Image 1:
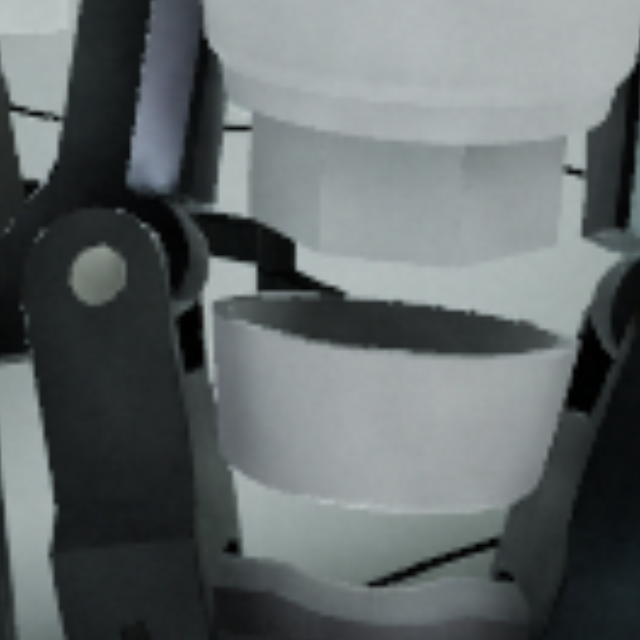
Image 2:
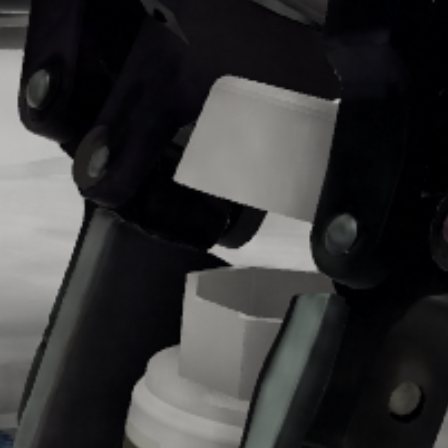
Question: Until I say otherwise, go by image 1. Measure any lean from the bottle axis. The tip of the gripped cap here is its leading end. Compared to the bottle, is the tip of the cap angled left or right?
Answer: Right.
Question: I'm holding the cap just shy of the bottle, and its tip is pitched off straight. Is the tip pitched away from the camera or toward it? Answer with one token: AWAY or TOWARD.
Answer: AWAY
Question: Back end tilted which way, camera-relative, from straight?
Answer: Toward the camera.
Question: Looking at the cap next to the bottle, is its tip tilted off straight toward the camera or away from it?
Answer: Its tip is tilted off away from the camera.
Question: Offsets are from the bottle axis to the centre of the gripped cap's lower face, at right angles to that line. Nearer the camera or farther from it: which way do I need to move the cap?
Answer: Farther from it.
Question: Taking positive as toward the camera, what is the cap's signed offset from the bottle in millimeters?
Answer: +1.6 mm
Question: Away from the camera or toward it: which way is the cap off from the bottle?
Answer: toward
